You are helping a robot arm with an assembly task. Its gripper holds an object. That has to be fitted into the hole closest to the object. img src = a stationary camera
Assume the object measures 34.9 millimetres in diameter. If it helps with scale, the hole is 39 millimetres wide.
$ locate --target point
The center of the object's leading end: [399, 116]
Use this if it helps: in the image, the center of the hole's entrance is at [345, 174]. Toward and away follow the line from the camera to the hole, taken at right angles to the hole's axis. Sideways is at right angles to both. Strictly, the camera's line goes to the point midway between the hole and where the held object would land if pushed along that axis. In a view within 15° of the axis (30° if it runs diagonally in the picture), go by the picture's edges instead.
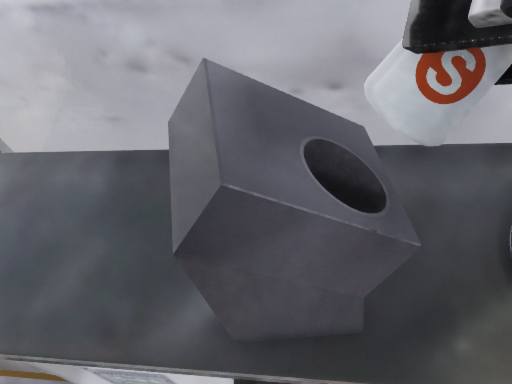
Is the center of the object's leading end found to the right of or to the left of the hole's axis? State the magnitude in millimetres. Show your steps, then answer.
Leading end at [399, 116], hole at [345, 174]
Gap along the axis ≈ 30.2 mm
Pushed straight in, it lands at [348, 174]
Its miss has a component of 2.0 px to the right
Scale that way ≈ 2.6 px/mm
Offset = 2.0 / 2.6 = 0.8 mm
Answer: 0.8 mm right
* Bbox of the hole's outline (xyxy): [303, 139, 386, 213]
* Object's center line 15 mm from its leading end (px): [428, 83]
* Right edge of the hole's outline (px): [384, 207]
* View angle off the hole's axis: 64 degrees
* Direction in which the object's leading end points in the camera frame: [-0.50, 0.67, 0.55]
